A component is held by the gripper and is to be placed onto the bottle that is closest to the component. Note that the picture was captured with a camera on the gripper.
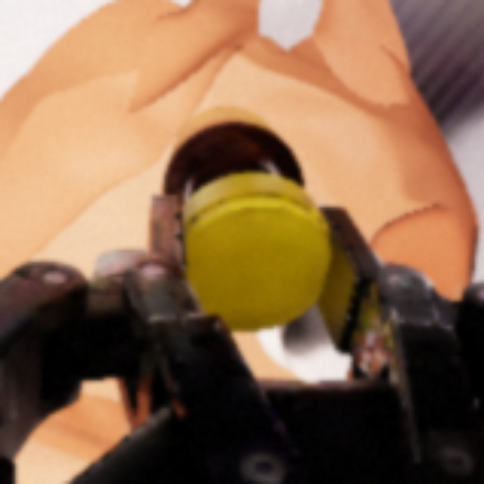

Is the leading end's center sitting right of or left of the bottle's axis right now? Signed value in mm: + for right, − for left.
+0.7
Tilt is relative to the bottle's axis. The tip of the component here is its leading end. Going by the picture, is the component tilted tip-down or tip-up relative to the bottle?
tip-up
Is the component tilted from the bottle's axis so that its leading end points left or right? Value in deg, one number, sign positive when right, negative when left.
-3
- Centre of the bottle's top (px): [237, 210]
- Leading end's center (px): [247, 240]
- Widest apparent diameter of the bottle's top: 103 px
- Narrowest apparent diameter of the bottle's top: 99 px
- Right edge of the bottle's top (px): [289, 210]
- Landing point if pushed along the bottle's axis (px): [240, 210]
